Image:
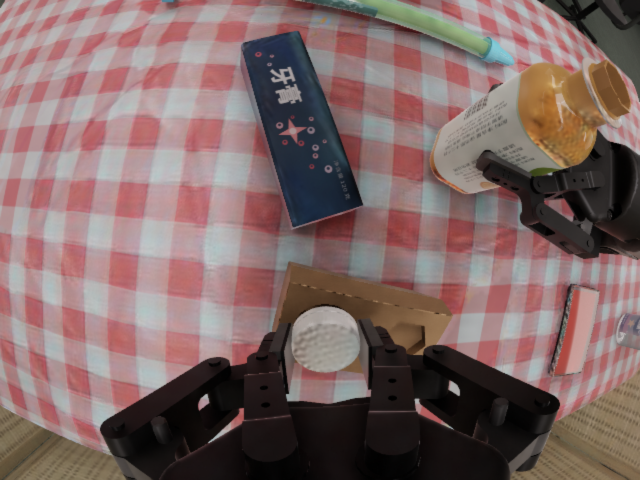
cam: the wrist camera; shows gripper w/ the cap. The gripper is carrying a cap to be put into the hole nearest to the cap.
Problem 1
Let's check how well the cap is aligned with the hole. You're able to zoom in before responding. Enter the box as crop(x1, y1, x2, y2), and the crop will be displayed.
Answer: crop(250, 210, 420, 380)
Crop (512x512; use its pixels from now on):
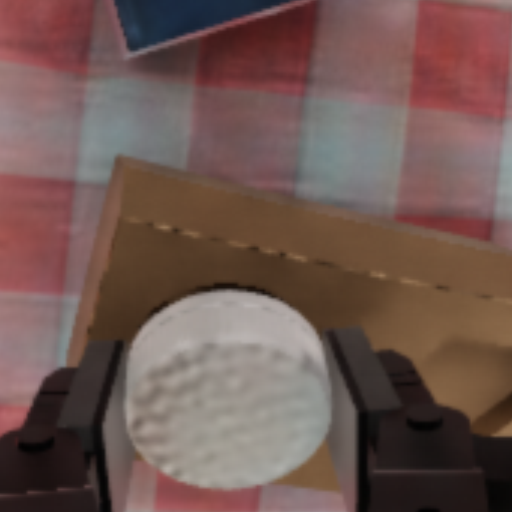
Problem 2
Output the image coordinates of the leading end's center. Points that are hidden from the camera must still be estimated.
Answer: (226, 372)
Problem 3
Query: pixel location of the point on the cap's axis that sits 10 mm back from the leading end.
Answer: (228, 407)
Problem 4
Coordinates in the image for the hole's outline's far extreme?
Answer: (228, 426)
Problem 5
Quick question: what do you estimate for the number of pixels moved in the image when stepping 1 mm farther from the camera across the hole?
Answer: 3.7
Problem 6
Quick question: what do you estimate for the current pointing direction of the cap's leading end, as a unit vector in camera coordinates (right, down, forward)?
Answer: [-0.02, -0.34, 0.94]
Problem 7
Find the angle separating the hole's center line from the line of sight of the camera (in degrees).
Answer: 39°
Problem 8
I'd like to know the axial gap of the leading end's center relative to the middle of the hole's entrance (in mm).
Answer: 20.9 mm
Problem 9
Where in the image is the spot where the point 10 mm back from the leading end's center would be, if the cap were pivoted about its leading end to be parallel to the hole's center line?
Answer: (229, 408)
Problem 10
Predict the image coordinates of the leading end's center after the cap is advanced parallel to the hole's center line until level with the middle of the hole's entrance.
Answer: (220, 305)
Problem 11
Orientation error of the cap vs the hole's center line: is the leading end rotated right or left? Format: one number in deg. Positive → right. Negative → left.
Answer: 1
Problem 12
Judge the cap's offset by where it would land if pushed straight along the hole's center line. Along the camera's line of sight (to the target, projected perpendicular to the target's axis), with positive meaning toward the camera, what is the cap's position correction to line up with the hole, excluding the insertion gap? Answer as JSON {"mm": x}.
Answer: {"mm": -14.0}
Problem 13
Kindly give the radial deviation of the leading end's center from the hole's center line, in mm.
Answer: 14.0 mm
